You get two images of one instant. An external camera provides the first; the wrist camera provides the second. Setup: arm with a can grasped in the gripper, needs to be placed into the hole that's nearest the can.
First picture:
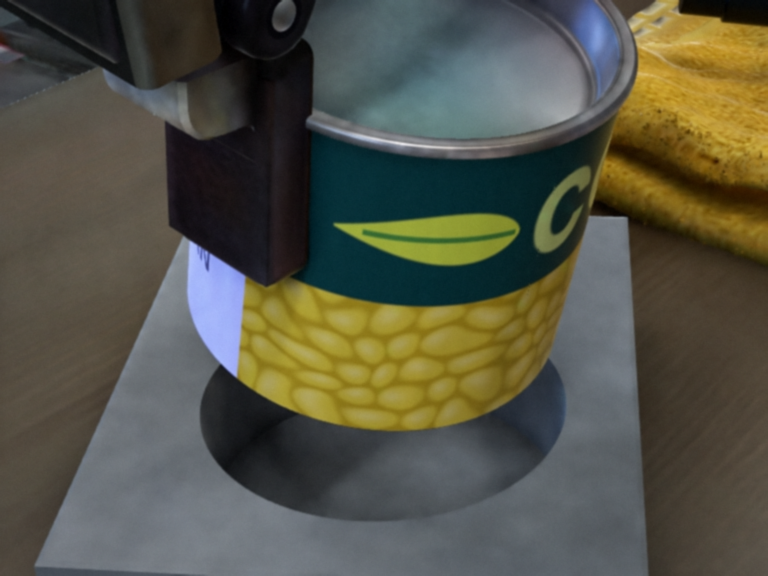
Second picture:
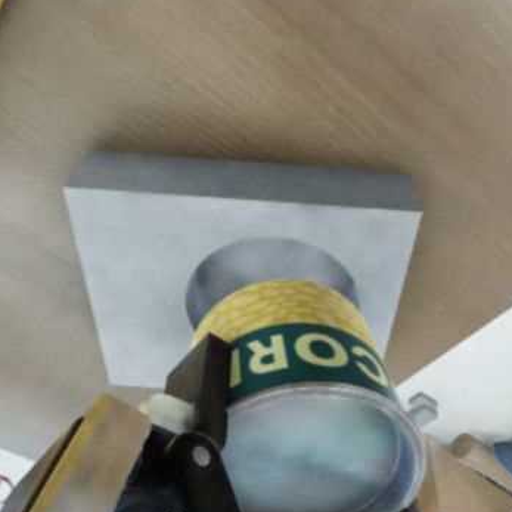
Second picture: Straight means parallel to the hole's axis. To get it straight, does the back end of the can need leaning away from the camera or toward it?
Away from the camera

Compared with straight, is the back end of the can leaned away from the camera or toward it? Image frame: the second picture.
Toward the camera

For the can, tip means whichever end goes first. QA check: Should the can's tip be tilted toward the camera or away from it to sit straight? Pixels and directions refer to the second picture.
The tip should be tilted 10.4° toward the camera.

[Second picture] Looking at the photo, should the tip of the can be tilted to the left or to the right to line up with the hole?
To the right.

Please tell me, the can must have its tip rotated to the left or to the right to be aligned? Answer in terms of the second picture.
To the right.

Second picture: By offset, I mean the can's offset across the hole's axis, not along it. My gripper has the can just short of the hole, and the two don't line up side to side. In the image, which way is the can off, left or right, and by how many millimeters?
Right, 4.6 mm
